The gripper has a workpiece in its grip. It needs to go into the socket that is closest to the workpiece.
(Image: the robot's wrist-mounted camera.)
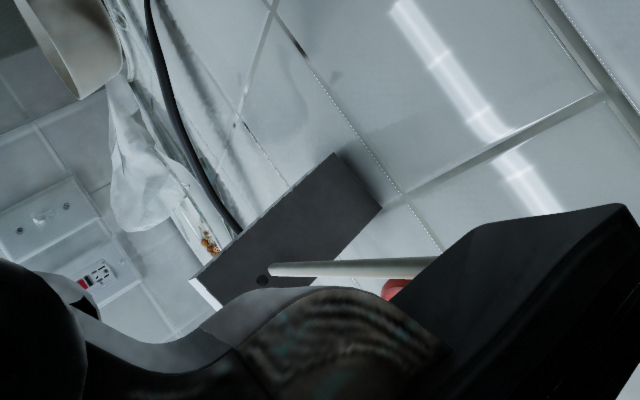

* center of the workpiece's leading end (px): [274, 269]
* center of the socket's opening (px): [262, 280]
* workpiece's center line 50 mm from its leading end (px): [323, 269]
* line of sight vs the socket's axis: 13°
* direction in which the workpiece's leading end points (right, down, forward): [-0.36, 0.14, 0.92]
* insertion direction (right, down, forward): [-0.35, 0.19, 0.92]
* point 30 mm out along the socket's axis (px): [280, 278]

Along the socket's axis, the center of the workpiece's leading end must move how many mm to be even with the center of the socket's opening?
Can't tell exactly when looking along the axis: about 25 to 47 mm. A look from the side would settle it.
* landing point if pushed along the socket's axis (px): [255, 273]
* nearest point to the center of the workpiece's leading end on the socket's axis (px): [282, 278]
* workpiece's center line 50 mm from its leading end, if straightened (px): [320, 259]

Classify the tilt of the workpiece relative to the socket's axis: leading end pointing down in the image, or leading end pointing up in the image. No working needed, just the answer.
up

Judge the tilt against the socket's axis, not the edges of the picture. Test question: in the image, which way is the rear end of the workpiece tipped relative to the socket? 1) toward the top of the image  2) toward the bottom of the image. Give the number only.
2

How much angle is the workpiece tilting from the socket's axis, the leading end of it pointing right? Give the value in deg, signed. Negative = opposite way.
-1

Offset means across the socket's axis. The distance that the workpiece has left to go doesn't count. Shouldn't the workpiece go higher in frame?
No

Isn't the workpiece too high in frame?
Yes
